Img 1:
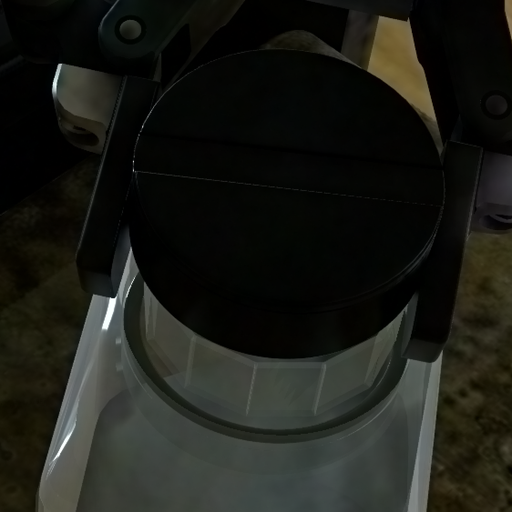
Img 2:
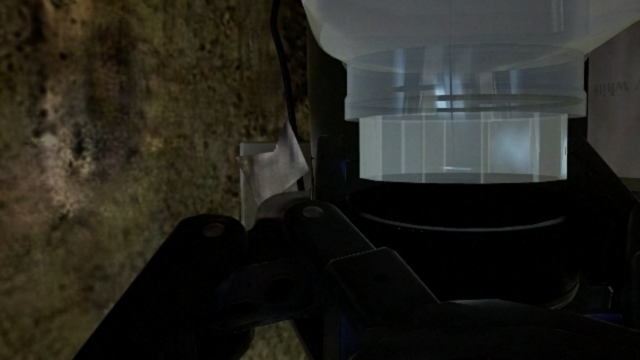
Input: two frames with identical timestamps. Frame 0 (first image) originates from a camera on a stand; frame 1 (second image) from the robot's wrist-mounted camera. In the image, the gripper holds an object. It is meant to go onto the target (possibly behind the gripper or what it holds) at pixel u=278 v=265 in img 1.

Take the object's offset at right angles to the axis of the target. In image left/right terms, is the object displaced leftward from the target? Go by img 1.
Yes
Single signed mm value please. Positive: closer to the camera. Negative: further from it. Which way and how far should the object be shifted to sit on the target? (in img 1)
3.9
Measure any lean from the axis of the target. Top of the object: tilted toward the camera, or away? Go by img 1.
Toward
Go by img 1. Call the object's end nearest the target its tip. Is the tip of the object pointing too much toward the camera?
No
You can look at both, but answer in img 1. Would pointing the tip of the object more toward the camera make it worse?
No
